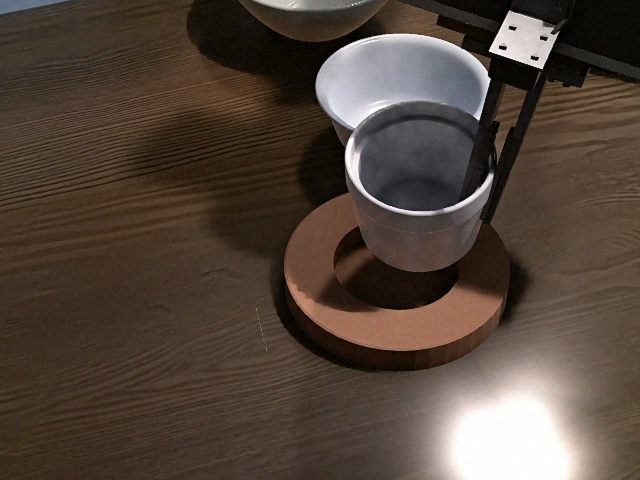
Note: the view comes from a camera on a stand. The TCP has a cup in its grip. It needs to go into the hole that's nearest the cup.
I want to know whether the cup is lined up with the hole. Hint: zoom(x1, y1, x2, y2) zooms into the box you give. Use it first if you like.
zoom(280, 100, 570, 390)
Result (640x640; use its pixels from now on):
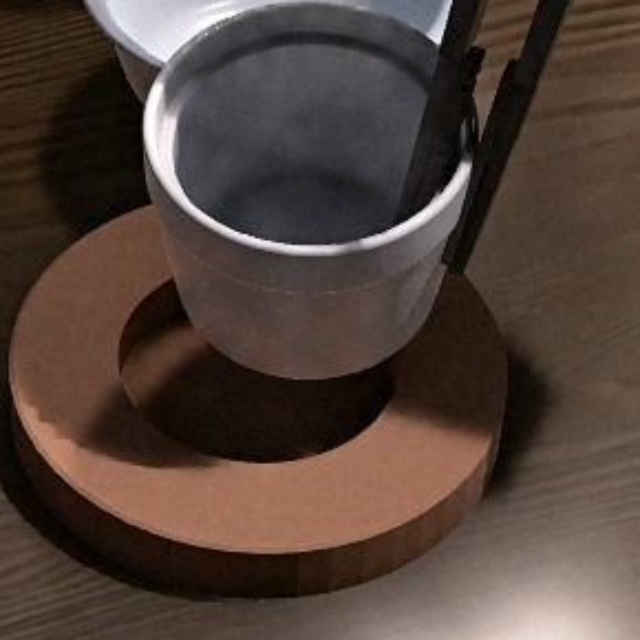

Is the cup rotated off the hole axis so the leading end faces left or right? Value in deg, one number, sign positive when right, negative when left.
+2.0

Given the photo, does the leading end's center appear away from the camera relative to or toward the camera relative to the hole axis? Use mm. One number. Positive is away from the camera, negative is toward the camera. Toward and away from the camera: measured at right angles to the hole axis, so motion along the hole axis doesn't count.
+14

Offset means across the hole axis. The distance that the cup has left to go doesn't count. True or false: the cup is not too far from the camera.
False

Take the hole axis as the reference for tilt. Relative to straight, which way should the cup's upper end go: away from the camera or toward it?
Its upper end should go away from the camera.

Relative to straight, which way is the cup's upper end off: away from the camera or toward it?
Its upper end is off toward the camera.
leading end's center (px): (306, 278)
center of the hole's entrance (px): (257, 357)
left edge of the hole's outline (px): (118, 347)
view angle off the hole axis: 43.4°
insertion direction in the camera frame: [0.01, 0.70, 0.71]
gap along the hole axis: 18 mm
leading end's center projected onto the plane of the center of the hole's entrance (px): (303, 323)
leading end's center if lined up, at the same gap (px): (260, 311)
